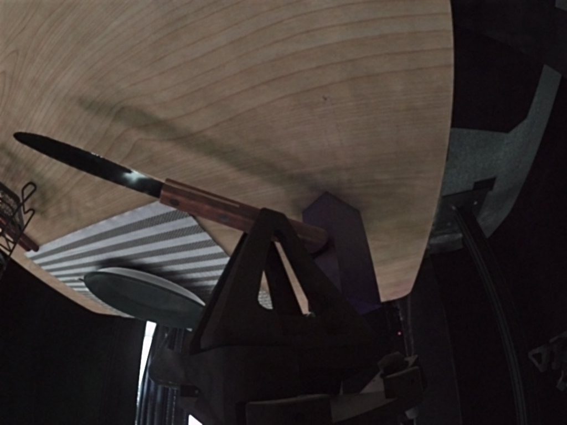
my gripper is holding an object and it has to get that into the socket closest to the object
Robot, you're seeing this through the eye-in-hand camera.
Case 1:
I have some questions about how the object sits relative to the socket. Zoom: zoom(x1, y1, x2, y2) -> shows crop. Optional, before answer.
zoom(280, 180, 380, 280)
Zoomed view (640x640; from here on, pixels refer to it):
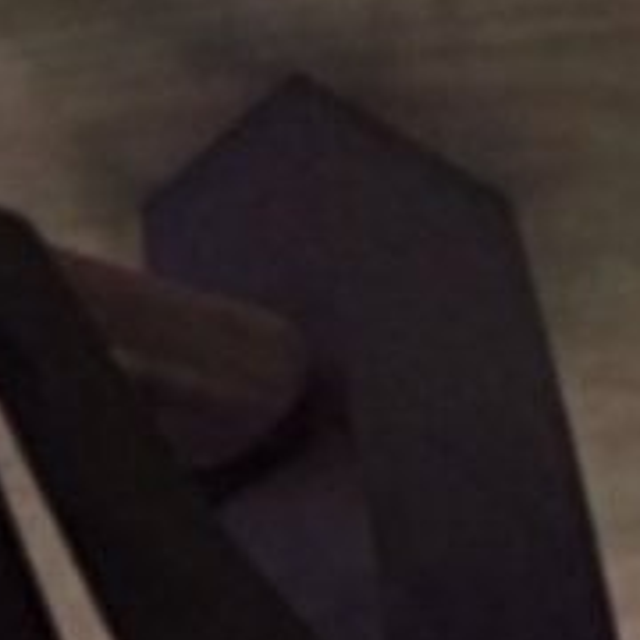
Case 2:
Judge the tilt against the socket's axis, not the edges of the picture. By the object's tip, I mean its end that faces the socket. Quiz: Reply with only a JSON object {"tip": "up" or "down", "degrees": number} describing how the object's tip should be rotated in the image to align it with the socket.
{"tip": "down", "degrees": 5.0}
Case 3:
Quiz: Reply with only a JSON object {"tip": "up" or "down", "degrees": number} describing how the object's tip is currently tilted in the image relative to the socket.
{"tip": "up", "degrees": 5.0}
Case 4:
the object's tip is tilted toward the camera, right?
yes
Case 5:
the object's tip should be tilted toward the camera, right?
no
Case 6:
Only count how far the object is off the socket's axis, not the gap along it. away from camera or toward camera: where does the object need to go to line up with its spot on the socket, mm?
away from camera, 3.3 mm
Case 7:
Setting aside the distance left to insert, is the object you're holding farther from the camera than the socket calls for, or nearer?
Nearer
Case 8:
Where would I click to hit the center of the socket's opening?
(247, 437)
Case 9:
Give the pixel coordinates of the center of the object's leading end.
(269, 401)
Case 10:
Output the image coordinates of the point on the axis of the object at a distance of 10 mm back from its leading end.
(185, 375)
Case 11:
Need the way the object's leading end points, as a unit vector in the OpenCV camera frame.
[0.87, 0.31, 0.39]
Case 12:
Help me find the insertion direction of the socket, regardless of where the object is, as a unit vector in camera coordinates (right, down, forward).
[0.81, 0.39, 0.44]
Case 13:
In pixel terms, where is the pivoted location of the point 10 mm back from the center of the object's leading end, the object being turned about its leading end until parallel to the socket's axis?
(192, 368)
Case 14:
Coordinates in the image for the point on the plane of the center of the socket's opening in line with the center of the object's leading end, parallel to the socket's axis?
(282, 407)
